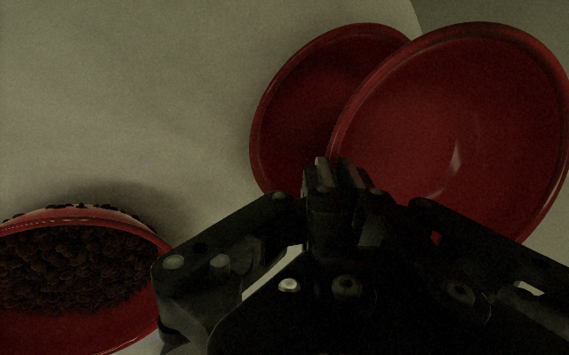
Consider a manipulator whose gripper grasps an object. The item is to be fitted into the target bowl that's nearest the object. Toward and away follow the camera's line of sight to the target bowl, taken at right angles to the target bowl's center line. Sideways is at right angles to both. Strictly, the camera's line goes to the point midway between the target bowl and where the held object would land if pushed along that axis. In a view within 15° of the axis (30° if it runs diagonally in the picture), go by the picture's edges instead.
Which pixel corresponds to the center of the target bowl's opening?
[346, 135]

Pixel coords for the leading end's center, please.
[403, 151]

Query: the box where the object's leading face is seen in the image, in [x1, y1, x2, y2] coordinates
[345, 88, 457, 206]

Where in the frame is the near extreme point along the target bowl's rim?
[276, 86]

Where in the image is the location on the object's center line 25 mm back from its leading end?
[422, 160]

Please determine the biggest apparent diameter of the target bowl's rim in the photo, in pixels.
201 px

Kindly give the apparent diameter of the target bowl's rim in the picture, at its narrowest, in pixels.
142 px

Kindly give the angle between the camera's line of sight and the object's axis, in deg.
34.6 degrees

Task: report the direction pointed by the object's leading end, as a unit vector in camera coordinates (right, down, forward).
[-0.19, -0.32, 0.93]

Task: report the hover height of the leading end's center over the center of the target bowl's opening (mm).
33.8 mm

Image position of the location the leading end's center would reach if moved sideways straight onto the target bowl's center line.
[372, 155]

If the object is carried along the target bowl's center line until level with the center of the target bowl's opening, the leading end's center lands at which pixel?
[375, 132]

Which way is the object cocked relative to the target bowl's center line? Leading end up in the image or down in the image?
down

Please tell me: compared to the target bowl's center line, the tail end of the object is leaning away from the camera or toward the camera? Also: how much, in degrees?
toward, 20.2 degrees

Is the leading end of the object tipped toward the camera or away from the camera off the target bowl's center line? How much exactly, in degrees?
away, 20.2 degrees

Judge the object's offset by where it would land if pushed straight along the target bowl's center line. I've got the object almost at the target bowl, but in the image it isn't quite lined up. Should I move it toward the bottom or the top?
bottom

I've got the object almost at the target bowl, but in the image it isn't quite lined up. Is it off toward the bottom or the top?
top

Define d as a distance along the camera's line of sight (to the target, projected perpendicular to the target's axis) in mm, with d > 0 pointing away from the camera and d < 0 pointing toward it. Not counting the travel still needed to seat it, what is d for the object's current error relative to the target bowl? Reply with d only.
25.0
